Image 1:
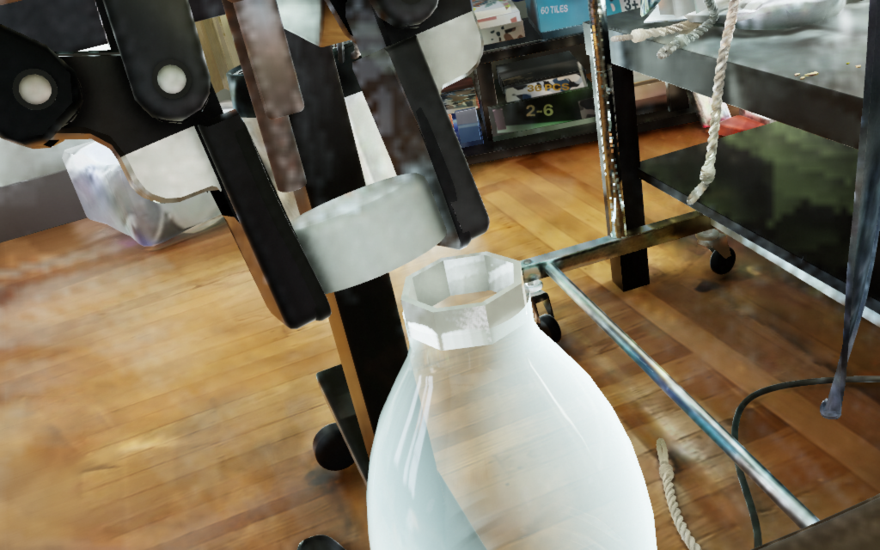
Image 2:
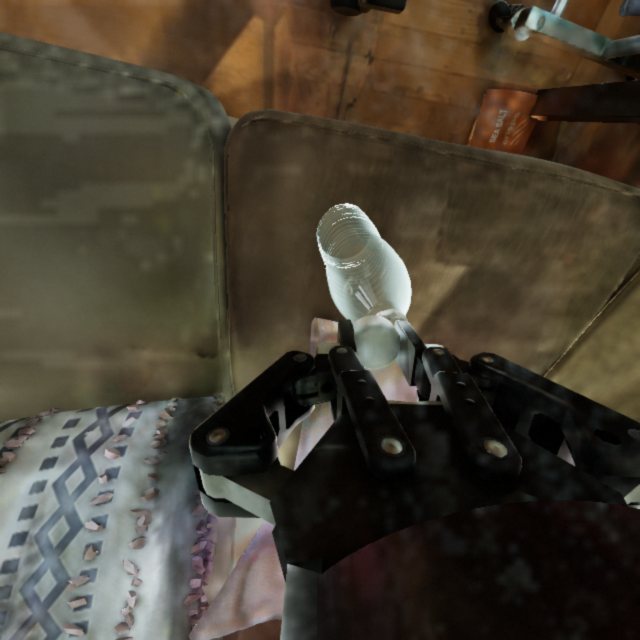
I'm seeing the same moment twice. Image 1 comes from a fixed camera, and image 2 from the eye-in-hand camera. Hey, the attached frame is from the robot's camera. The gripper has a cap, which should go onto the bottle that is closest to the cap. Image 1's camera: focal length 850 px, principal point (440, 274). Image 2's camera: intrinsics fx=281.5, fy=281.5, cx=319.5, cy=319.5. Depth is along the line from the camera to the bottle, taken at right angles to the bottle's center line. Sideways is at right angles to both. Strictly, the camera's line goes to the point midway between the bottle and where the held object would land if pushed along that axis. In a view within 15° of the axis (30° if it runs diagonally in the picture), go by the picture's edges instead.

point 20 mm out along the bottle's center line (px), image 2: (401, 353)
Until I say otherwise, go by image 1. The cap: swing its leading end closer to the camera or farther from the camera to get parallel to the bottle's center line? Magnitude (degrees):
farther, 12 degrees
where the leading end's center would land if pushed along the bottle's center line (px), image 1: (383, 302)
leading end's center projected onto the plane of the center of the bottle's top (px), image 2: (368, 328)
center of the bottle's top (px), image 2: (391, 331)
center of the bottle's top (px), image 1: (461, 279)
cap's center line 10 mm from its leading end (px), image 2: (374, 345)
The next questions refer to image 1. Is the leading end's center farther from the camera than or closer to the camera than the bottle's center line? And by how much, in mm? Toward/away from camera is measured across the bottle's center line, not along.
closer, 2.0 mm
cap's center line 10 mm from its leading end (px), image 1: (352, 211)
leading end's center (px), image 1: (373, 261)
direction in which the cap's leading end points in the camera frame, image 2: [0.00, -0.38, 0.93]
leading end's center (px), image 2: (371, 338)
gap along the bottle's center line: 8.8 mm
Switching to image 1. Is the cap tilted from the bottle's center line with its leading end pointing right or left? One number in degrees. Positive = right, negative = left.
+9
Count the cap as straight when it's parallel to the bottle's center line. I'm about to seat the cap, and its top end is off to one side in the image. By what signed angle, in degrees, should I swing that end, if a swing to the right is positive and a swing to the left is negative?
9°
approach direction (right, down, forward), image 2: [-0.09, -0.59, 0.80]
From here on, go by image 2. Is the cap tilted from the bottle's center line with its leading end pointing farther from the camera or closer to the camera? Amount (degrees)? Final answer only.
farther, 15 degrees
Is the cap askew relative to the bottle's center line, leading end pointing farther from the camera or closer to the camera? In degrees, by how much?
farther, 15 degrees
